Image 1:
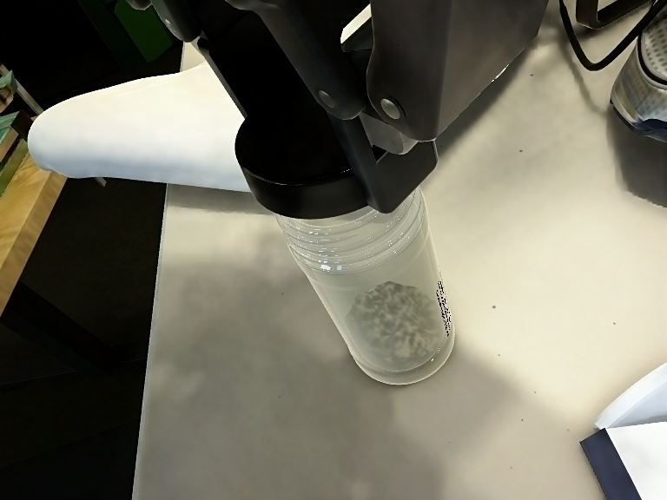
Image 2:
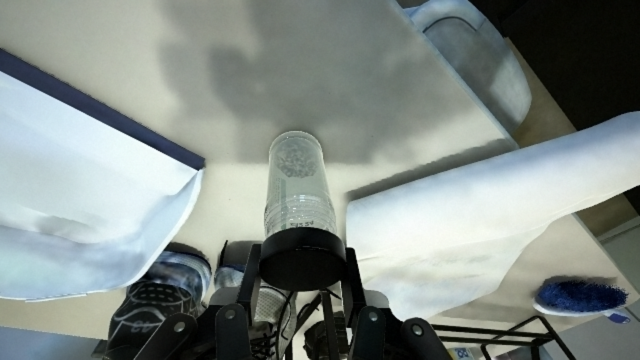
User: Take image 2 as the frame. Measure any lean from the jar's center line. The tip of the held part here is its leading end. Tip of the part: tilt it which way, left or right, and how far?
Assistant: 3° to the left
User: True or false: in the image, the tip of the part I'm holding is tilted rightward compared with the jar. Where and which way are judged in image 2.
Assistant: True
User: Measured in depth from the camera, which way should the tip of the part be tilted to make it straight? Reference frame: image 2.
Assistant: Away from the camera
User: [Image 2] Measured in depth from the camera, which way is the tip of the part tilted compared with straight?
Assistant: Toward the camera
